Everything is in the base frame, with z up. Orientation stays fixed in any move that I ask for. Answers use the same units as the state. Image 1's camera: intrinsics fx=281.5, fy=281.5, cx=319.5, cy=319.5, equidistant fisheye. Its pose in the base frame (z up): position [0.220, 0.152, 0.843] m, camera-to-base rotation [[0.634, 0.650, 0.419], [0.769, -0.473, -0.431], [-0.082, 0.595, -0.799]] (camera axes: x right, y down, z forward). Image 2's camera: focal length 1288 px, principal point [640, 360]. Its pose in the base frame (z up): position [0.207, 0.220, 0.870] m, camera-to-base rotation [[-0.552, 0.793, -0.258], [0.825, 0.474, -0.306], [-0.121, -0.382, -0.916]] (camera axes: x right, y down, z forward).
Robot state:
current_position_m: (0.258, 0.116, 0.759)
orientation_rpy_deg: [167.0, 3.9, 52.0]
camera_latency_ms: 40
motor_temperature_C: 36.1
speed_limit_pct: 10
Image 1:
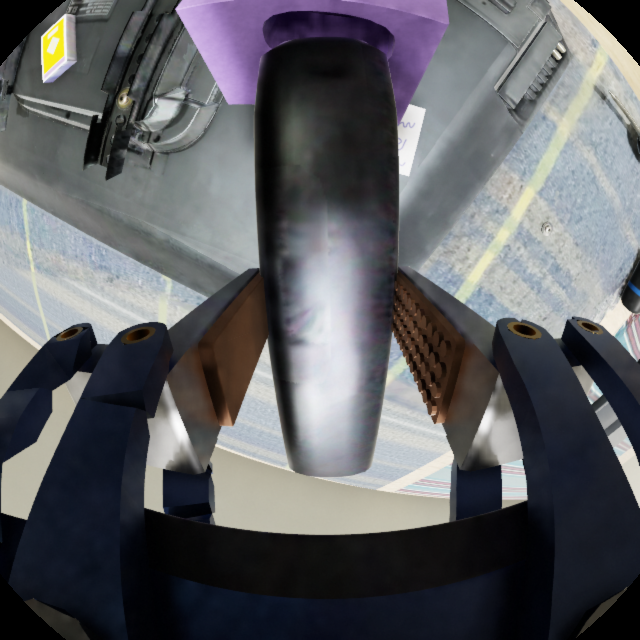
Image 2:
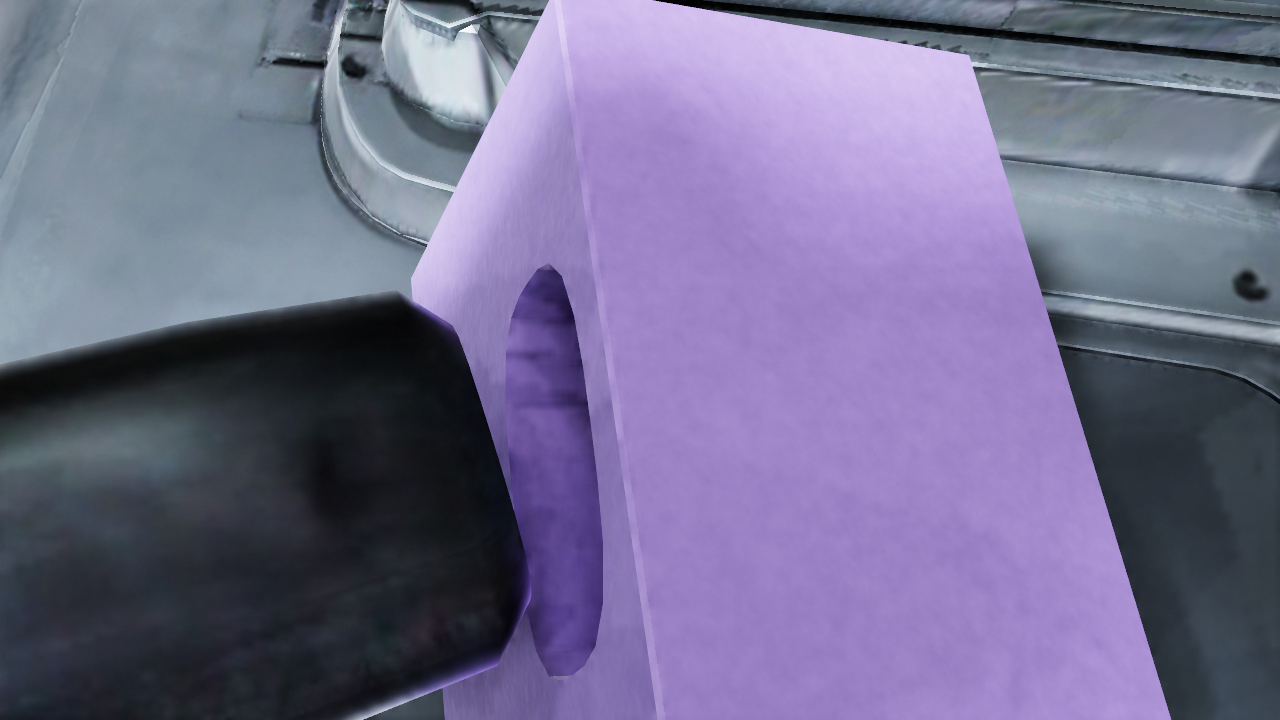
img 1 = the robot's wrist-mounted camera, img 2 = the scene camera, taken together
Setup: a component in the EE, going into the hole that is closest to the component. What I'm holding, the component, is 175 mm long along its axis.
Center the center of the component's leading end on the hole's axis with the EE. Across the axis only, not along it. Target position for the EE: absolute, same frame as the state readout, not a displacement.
(0.258, 0.116, 0.759)
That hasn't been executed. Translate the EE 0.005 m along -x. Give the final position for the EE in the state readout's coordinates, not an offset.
(0.253, 0.116, 0.759)
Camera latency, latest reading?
40 ms
